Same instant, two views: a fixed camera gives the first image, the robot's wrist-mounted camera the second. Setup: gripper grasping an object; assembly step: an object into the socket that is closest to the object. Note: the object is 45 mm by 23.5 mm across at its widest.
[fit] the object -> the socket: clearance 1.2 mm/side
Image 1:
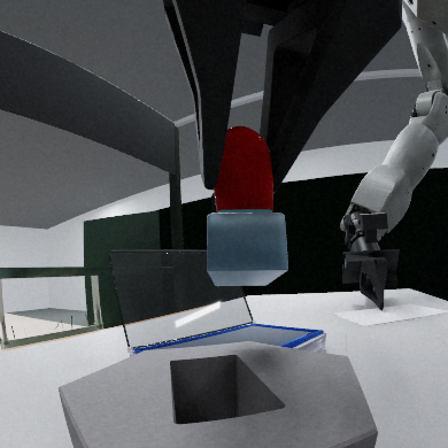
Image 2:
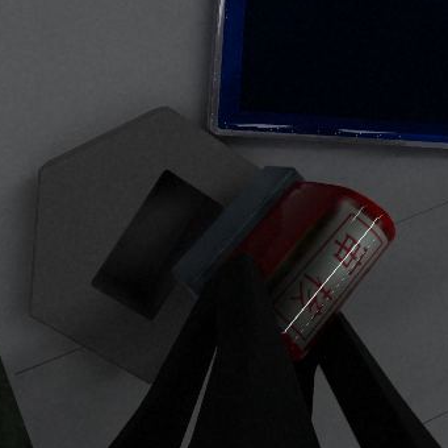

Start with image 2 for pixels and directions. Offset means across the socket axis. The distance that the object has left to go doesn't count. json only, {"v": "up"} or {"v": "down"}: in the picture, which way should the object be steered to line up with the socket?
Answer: {"v": "down"}
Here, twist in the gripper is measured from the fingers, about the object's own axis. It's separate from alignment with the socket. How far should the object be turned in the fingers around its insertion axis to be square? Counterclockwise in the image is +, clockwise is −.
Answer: 13°
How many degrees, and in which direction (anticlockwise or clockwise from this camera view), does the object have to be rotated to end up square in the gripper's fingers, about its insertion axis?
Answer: 13°, anticlockwise
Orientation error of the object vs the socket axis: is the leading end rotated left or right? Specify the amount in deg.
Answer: Left, 7°
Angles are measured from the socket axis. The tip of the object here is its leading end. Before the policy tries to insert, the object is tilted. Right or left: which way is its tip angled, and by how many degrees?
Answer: Left, 7 degrees
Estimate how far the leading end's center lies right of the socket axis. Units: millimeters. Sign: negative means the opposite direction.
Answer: 23.3
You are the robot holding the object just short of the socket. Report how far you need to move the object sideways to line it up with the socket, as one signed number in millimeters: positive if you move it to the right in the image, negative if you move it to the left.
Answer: -23.3 mm
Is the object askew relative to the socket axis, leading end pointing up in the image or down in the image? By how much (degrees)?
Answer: Down, 3°
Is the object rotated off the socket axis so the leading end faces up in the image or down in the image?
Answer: Down
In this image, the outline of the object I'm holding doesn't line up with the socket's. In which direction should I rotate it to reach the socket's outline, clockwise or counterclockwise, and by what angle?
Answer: Counterclockwise, 13°.
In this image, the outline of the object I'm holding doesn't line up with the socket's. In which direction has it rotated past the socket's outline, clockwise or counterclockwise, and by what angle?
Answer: Clockwise, 13°.
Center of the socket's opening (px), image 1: [214, 380]
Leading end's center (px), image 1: [243, 280]
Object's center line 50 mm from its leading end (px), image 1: [238, 160]
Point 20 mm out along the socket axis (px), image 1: [210, 315]
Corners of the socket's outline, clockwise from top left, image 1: [169, 360], [236, 354], [287, 407], [173, 424]
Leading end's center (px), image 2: [244, 241]
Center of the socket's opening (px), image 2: [158, 244]
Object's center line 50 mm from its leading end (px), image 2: [330, 275]
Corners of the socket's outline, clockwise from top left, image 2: [165, 168], [224, 207], [152, 322], [89, 284]
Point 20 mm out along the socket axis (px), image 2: [166, 258]
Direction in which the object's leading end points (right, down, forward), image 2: [-0.33, 0.07, 0.94]
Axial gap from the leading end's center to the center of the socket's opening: 29.2 mm
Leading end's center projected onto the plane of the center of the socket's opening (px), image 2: [223, 224]
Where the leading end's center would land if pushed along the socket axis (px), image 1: [247, 357]
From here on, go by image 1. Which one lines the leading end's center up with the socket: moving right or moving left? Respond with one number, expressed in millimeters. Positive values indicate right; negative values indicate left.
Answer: -11.4
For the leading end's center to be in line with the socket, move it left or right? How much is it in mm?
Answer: Left, 11.4 mm
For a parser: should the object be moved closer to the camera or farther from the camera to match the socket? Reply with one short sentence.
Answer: It should be moved closer to the camera.
